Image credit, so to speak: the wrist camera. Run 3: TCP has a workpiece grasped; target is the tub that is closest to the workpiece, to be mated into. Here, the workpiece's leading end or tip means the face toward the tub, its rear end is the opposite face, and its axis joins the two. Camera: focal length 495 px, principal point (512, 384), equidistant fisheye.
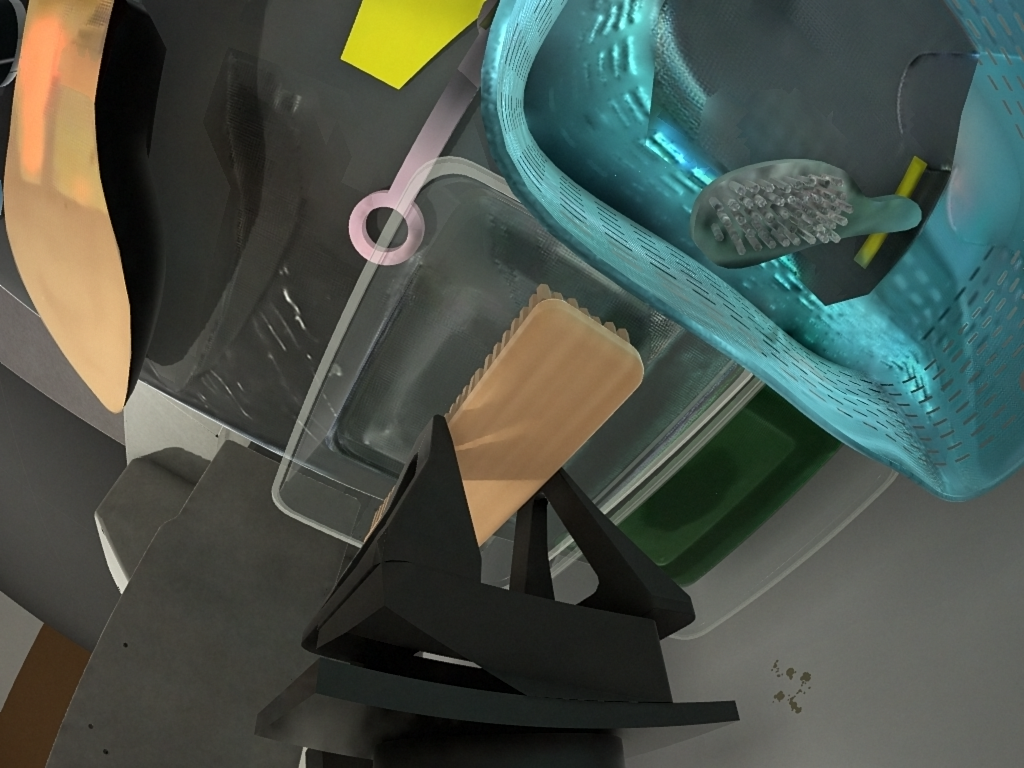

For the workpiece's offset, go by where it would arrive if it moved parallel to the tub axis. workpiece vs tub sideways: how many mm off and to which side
1.0 mm, right
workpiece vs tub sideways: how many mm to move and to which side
1.0 mm, left
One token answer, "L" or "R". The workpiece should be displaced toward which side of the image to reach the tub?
L
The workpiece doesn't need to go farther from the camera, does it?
Yes, it does.
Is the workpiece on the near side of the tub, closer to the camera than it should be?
Yes
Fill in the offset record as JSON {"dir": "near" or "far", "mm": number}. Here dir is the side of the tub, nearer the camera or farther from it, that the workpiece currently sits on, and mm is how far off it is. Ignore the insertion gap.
{"dir": "near", "mm": 7.0}
